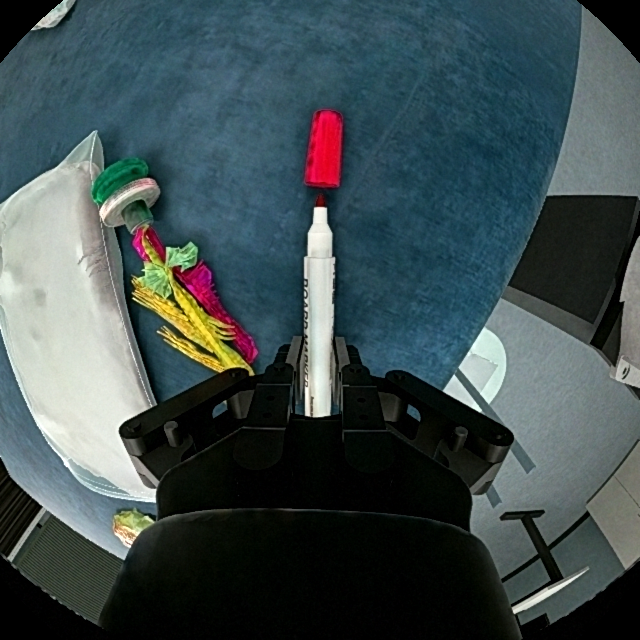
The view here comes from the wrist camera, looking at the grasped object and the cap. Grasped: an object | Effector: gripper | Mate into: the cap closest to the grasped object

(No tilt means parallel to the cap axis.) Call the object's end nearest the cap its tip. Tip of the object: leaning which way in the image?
Left
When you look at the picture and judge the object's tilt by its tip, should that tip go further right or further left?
The tip should go further right.
